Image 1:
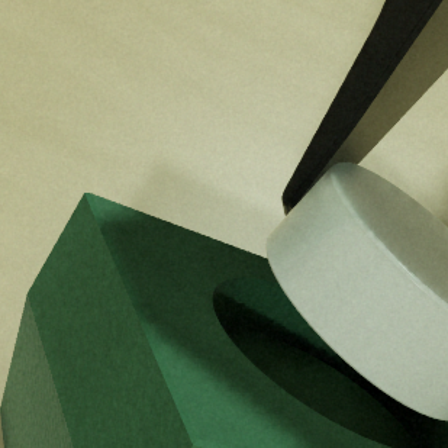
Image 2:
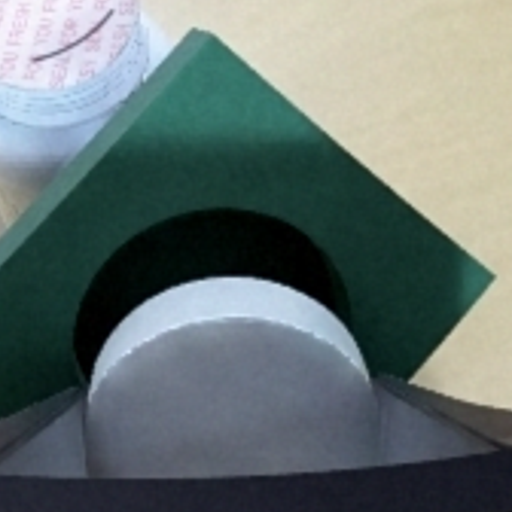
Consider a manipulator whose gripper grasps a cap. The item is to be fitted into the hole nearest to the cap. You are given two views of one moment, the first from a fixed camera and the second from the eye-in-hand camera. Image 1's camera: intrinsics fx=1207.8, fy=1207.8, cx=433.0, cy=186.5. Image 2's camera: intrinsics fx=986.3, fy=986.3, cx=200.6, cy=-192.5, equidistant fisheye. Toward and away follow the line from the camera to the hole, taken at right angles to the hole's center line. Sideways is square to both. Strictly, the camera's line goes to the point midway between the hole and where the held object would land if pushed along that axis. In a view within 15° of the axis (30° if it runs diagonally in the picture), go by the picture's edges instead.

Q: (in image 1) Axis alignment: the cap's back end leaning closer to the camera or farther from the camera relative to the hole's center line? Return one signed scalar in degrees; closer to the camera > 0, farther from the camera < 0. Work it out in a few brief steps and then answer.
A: If it were straight, the cap would be seen about 72° from end-on
It's seen about 73° from end-on
Its back end leans 73 - 72 = 1° farther from the camera, so its leading end points closer to the camera
Answer: -1
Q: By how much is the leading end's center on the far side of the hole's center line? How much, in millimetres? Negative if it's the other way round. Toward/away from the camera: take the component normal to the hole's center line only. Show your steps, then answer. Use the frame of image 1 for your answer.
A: Image 1: leading end at (367, 323), hole at (340, 360)
Image 2: leading end at (229, 400), hole at (216, 340)
Let g be the gap along the axis, d the offset away from image 1's camera, and s the offset to the right in image 1
s ≈ 0.5 mm
In image 1 it looks 7.7 mm out along the axis: 0.94 g + 0.34 d = 7.7
In image 2 it looks 9.9 mm out along the axis: 0.4 g + 0.89 d - 0.23 s = 9.9
Solving: g = 4.9 mm, d = 9.0 mm
Answer: 9.0
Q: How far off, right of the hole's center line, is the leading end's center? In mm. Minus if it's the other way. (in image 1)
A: 0.5
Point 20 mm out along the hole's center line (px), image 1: (404, 258)
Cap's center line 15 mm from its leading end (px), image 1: (427, 259)
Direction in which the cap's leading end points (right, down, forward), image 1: [-0.66, 0.73, 0.18]
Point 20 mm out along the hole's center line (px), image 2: (242, 387)
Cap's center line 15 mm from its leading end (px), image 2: (232, 443)
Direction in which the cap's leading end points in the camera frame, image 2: [0.00, 0.14, 0.99]
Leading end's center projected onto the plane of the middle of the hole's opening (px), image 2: (223, 388)
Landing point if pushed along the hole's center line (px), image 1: (352, 346)
